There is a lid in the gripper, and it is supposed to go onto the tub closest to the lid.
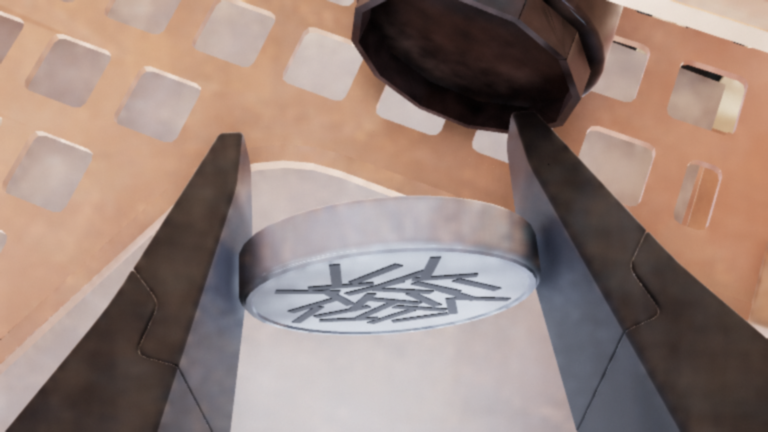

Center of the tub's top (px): [461, 68]
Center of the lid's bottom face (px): [387, 250]
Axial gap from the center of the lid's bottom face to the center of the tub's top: 35.0 mm
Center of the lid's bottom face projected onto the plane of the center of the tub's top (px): [460, 75]
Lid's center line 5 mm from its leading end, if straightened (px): [375, 277]

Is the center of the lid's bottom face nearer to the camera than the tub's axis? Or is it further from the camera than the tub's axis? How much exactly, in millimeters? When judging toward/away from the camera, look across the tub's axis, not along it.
Further, 2.5 mm

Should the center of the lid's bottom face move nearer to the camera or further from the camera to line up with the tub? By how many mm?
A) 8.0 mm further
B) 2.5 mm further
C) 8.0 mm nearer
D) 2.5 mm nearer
D

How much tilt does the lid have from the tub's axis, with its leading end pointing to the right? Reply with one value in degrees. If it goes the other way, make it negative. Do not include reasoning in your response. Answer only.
-26

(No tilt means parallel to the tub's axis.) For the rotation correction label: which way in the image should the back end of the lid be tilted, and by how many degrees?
Left, 26°

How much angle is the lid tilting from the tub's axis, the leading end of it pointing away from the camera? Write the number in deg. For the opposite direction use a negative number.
4
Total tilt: 26°
